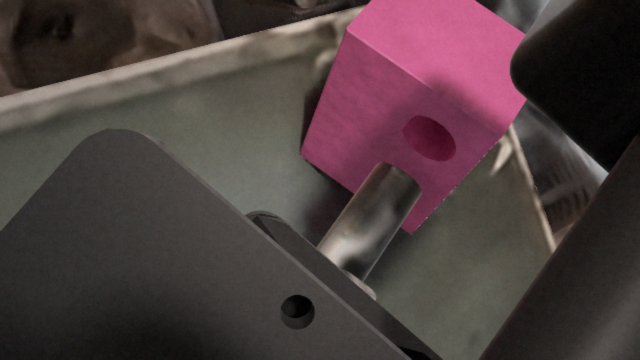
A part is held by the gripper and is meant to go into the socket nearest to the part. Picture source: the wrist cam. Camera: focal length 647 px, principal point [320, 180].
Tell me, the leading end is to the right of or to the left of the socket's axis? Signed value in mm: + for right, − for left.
0
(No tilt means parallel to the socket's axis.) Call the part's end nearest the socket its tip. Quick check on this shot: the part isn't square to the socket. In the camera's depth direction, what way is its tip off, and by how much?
Toward the camera, 8.8°
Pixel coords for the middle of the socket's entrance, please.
[428, 138]
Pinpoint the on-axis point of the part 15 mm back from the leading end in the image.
[370, 218]
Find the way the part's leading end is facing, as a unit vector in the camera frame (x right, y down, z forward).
[0.57, -0.76, 0.32]
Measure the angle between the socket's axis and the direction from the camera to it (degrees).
54.1
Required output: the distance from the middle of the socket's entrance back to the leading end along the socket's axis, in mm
18
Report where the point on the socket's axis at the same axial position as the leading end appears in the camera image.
[399, 179]
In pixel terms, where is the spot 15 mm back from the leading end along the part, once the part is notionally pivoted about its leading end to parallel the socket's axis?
[372, 215]
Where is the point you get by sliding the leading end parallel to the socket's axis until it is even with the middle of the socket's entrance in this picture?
[428, 137]
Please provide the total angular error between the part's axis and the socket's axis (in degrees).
8.8
